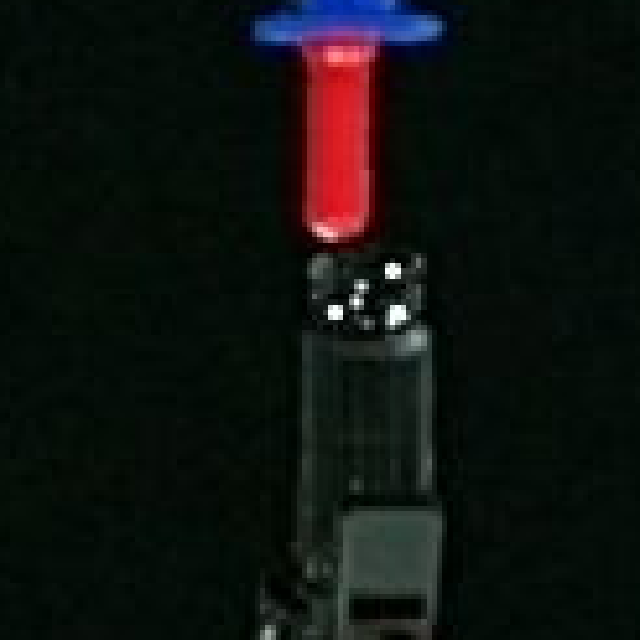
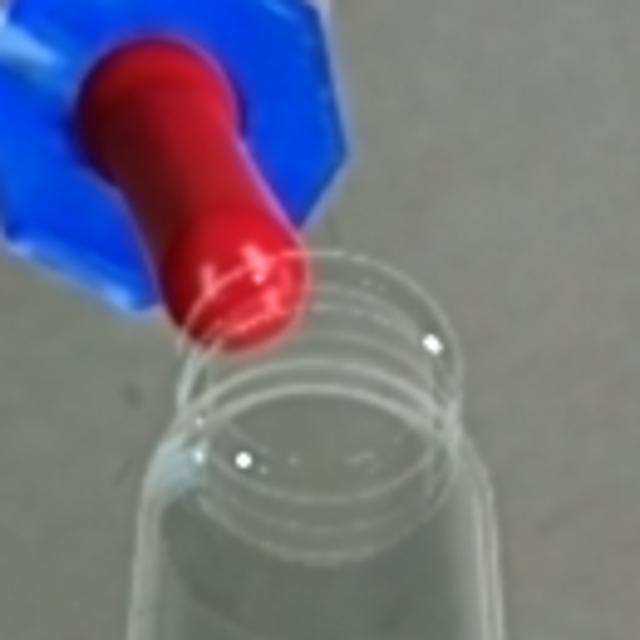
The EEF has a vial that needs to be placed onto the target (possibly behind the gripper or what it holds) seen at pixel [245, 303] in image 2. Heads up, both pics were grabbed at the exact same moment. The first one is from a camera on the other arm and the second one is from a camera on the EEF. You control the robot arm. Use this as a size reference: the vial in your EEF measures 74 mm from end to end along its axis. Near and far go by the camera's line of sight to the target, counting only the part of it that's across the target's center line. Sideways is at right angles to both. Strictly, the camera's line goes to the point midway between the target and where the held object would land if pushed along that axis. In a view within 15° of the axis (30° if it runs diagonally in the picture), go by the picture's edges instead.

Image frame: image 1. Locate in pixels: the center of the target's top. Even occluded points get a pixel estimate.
(336, 237)

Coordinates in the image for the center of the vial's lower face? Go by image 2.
(319, 368)

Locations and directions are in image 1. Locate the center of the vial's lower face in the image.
(365, 259)

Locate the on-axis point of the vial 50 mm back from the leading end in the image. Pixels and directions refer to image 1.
(366, 474)

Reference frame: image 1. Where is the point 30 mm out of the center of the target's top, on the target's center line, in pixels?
(334, 376)

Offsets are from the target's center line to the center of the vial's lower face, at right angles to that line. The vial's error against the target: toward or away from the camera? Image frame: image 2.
Away

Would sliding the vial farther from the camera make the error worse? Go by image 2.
Yes

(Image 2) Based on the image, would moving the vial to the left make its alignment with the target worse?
No

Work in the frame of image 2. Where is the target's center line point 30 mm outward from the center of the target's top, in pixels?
(331, 480)

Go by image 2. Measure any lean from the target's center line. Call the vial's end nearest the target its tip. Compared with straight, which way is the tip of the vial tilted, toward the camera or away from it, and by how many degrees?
Toward the camera, 3°

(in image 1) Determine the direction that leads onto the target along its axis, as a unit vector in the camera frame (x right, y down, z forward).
[0.00, -1.00, -0.04]

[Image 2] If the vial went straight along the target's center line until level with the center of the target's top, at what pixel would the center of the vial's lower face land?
(306, 343)

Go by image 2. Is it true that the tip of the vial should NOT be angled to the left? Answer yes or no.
no

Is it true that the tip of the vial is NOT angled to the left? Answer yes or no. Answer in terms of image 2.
yes

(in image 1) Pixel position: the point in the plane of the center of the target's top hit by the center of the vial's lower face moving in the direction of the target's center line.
(365, 237)
